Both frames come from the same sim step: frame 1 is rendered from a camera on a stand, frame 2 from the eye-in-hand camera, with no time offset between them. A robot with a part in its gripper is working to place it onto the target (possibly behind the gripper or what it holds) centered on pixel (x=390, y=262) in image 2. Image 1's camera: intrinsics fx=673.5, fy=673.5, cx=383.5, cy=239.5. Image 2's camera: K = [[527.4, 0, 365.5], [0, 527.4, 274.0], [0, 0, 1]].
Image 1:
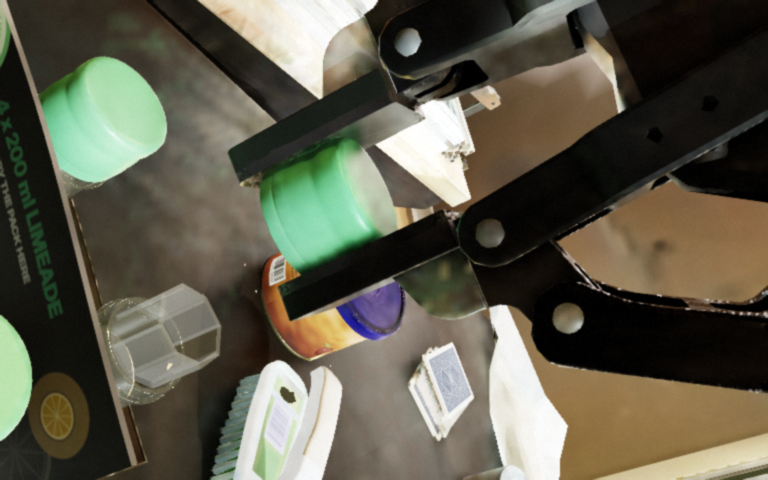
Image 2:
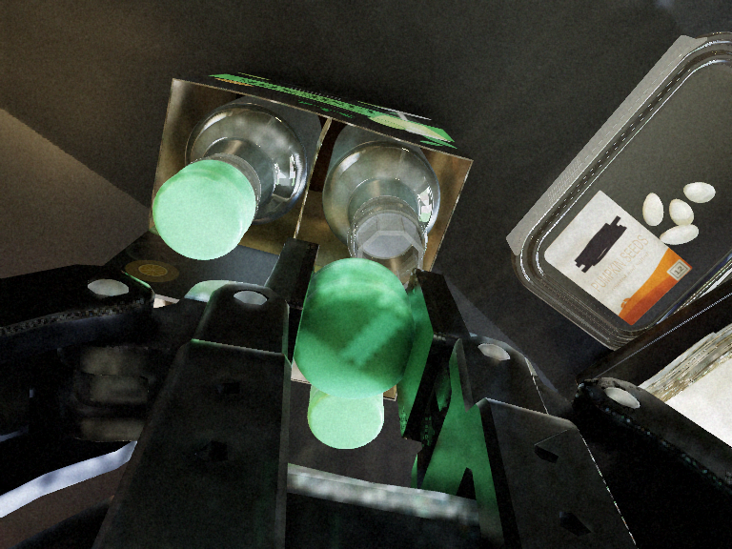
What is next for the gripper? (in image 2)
Tilt the part's tail end 4° away from the viewer, pivoting on its leading end. Shift the part 10.0 mm to the right and 2.7 mm away from the viewer. Then slide it straight on.
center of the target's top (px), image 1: (191, 325)
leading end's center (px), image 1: (294, 225)
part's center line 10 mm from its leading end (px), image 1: (335, 206)
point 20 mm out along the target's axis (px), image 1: (259, 294)
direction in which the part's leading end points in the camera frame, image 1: [-0.87, 0.38, 0.30]
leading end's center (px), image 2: (354, 309)
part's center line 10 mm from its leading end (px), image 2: (354, 328)
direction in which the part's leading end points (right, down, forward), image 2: [-0.02, -0.33, 0.94]
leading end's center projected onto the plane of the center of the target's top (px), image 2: (355, 255)
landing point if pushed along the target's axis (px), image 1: (175, 282)
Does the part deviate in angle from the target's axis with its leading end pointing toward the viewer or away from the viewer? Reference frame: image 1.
toward
